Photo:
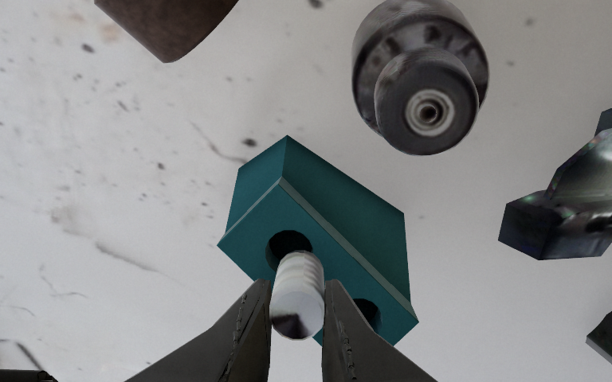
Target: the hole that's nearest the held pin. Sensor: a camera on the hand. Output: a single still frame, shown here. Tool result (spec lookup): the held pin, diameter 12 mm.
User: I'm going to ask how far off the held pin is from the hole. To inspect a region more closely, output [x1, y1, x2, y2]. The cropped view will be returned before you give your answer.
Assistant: [230, 180, 360, 310]
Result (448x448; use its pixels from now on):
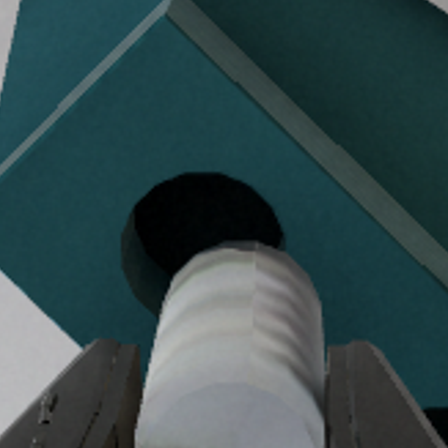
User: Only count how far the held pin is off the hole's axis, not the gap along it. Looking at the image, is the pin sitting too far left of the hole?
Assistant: No
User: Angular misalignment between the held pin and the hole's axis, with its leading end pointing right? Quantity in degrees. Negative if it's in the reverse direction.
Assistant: 0
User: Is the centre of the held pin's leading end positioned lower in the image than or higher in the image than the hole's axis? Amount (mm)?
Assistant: 0.4 mm lower
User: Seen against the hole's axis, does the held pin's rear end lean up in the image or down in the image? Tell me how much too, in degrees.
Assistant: 1° up
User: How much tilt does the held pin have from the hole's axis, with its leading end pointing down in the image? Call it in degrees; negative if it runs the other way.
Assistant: 1
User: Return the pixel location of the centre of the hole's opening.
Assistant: [203, 251]
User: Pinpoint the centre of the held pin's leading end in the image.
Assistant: [242, 313]
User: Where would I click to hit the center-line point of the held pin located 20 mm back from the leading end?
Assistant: [236, 384]
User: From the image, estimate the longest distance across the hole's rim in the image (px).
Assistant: 166
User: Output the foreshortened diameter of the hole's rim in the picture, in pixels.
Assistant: 157
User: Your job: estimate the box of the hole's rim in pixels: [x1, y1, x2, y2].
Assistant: [121, 172, 284, 330]
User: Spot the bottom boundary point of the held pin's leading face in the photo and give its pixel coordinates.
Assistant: [242, 390]
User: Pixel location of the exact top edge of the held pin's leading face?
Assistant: [242, 235]
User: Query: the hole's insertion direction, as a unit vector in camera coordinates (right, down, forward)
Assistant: [0.02, -0.14, 0.99]
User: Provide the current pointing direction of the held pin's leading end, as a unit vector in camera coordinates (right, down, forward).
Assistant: [0.01, -0.12, 0.99]
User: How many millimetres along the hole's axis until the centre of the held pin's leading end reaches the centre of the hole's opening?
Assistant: Unclear from nearly end-on: probably 3 to 23 mm. A side view would settle it.
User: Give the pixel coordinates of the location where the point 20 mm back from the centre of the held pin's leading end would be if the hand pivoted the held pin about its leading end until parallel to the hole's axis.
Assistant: [234, 389]
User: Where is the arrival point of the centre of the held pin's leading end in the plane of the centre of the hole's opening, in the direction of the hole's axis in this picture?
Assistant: [248, 256]
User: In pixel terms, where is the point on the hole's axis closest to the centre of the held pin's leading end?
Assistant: [192, 308]
